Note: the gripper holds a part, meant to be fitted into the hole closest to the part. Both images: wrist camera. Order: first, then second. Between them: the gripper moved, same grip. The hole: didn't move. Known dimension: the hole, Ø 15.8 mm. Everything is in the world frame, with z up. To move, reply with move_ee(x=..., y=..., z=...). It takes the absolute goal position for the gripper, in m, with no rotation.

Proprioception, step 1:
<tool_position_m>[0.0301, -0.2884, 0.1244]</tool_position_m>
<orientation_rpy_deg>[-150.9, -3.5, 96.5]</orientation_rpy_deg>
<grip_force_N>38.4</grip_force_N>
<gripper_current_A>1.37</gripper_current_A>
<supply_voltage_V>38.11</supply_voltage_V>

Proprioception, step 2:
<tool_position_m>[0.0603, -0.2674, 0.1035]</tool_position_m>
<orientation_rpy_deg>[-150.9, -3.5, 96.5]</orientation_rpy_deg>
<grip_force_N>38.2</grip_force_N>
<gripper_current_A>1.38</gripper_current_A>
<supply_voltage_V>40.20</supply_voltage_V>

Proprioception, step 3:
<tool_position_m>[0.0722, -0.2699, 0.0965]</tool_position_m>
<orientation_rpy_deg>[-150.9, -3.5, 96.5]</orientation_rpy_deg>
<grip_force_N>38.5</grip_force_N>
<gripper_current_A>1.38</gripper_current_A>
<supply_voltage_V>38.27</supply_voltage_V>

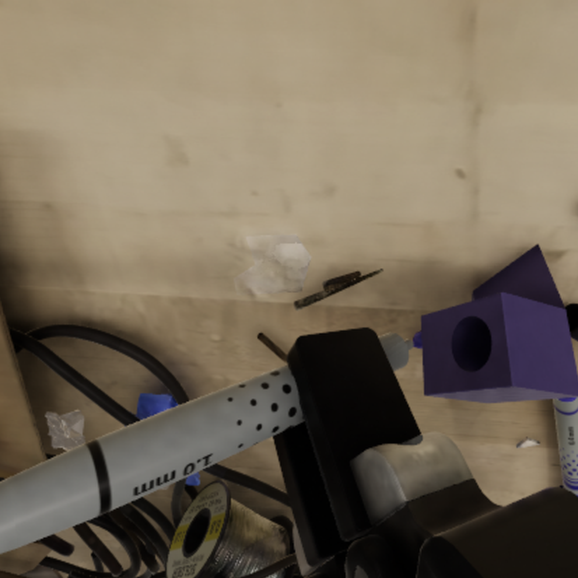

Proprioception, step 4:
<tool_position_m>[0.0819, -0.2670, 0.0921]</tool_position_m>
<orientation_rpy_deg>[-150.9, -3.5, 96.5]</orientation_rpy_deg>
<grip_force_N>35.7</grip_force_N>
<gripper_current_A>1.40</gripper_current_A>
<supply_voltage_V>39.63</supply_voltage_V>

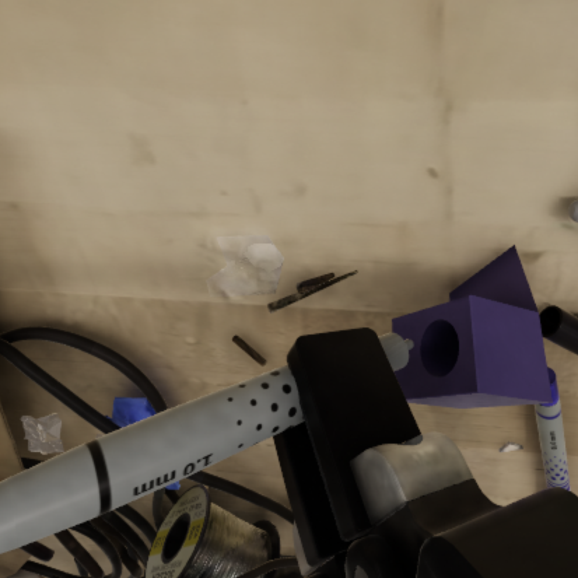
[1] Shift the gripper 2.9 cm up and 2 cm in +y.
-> move_ee(x=0.0819, y=-0.2470, z=0.1211)
